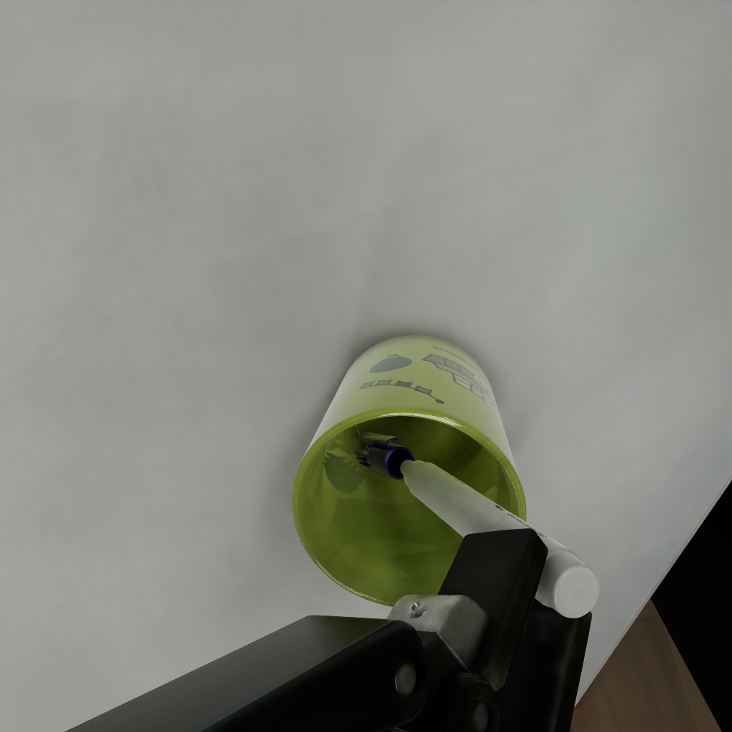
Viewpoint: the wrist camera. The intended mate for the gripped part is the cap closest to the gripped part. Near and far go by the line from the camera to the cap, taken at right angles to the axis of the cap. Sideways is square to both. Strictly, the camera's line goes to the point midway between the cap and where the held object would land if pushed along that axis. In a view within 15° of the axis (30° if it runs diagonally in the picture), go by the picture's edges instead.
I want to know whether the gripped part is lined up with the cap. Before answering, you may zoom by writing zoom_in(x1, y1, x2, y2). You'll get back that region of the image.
zoom_in(330, 420, 430, 520)
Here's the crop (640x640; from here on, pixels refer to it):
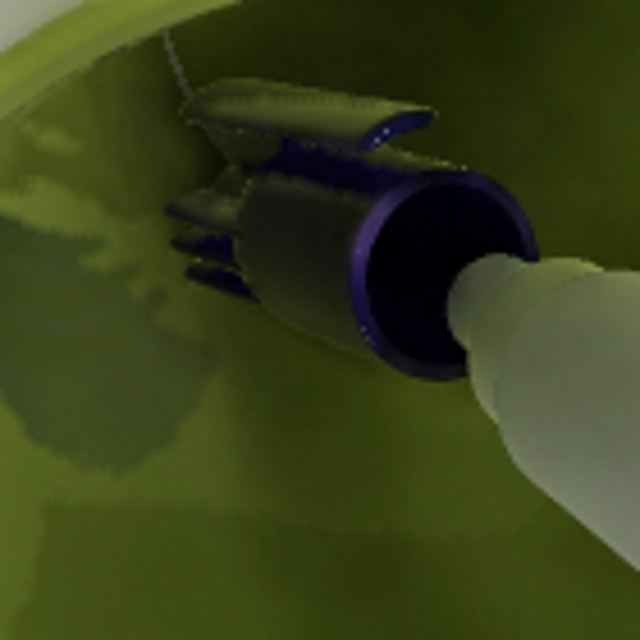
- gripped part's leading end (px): (460, 279)
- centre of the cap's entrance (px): (447, 274)
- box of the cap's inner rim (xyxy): [366, 183, 527, 366]
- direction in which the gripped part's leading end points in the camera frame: [-0.26, -0.05, 0.96]
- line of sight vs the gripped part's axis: 24°
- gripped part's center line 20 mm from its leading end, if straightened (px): (593, 324)
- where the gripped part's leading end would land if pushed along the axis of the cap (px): (445, 274)
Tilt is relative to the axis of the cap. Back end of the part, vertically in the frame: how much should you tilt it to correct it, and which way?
7°, up
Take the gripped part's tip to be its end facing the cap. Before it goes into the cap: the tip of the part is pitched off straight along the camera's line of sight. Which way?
Away from the lens
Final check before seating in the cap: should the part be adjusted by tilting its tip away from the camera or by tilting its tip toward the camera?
It should be adjusted by tilting its tip 5° toward the camera.
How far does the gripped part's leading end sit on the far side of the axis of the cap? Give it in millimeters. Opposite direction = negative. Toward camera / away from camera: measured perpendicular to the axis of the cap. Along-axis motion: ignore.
0
